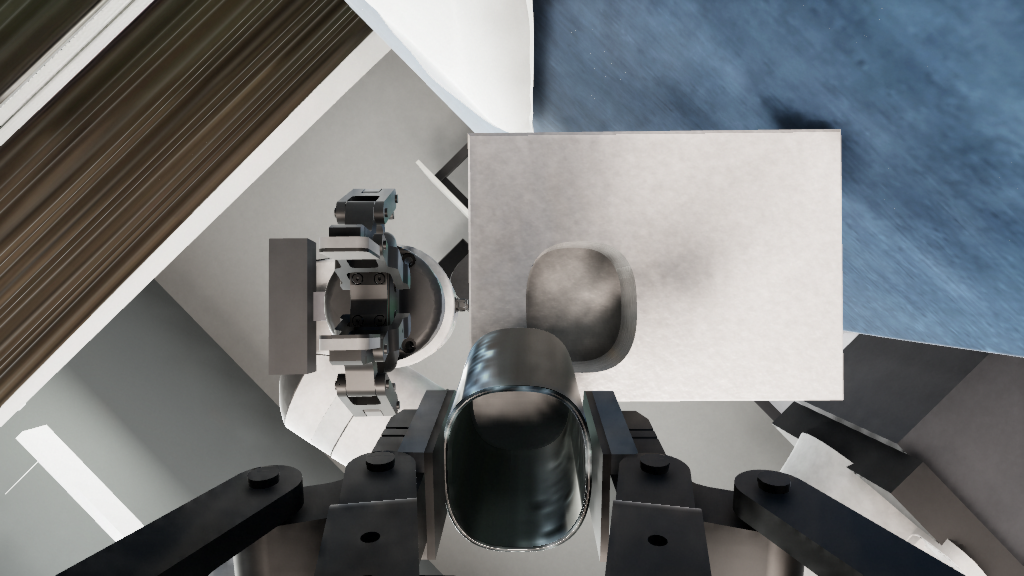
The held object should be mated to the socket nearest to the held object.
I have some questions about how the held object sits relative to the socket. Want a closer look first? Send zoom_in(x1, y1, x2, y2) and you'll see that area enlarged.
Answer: zoom_in(290, 86, 780, 576)
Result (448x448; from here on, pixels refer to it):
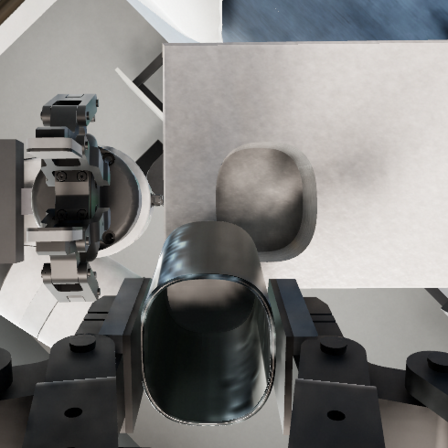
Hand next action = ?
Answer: Swing the held object's rear end 11° toward the top of the picture, pivoting on its leading end. Move the held object 1.83 cm to the right and 2.35 cm toward the top of the picture. Then guide it straight in.
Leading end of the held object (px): [209, 277]
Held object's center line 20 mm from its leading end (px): [208, 302]
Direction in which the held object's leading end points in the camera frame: [0.02, -0.19, 0.98]
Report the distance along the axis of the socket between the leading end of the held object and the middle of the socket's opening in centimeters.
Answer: Unclear when looking along the axis: probably 0.20 to 2.20 cm. A look from the side would settle it.
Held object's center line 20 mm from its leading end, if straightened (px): [209, 288]
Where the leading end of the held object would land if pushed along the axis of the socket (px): [209, 274]
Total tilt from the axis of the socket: 11°
